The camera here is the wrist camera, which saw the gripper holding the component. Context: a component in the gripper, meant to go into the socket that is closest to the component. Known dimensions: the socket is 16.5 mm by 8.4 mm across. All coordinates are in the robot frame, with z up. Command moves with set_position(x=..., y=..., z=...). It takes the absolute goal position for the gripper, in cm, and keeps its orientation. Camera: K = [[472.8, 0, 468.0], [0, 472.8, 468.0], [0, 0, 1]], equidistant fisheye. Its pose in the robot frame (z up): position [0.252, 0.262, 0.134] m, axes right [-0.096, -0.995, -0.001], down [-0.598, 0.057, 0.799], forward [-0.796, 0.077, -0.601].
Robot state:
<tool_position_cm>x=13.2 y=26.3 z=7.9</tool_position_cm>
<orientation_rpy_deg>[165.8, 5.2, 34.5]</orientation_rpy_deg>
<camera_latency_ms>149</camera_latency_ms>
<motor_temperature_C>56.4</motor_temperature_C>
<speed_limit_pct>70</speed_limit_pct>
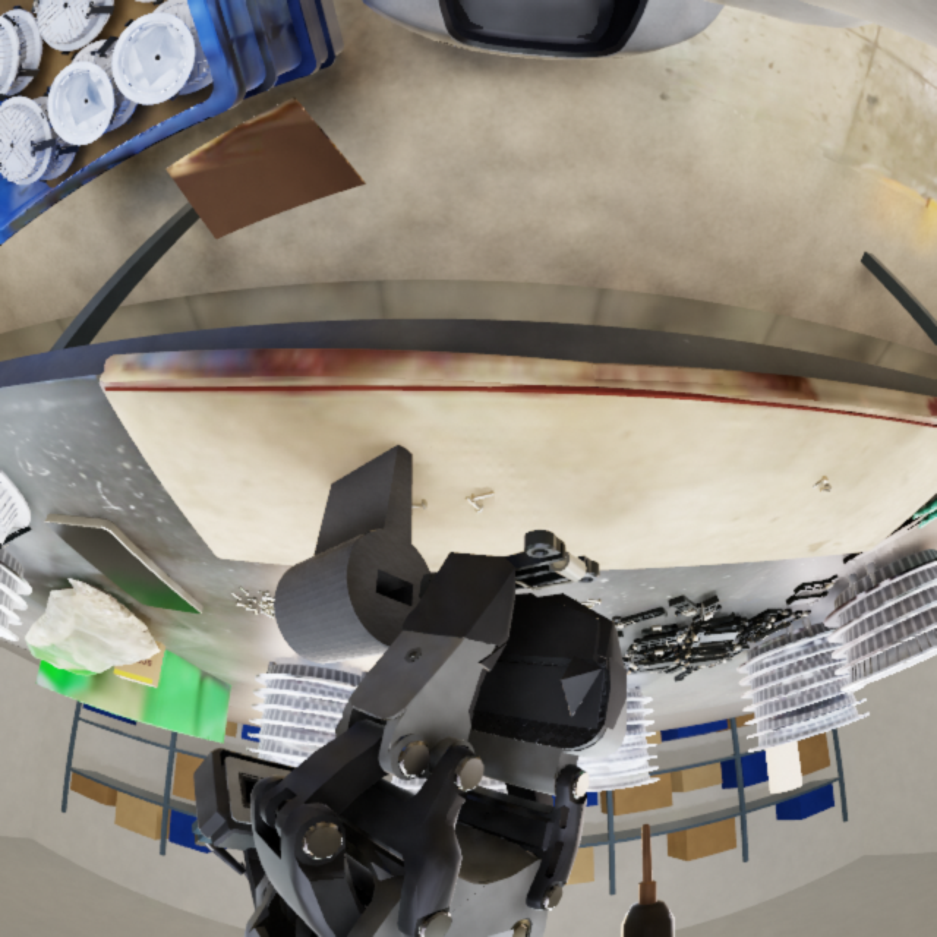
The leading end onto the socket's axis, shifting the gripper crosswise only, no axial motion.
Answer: set_position(x=13.2, y=26.3, z=7.3)
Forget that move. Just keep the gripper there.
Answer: set_position(x=13.2, y=26.3, z=7.9)
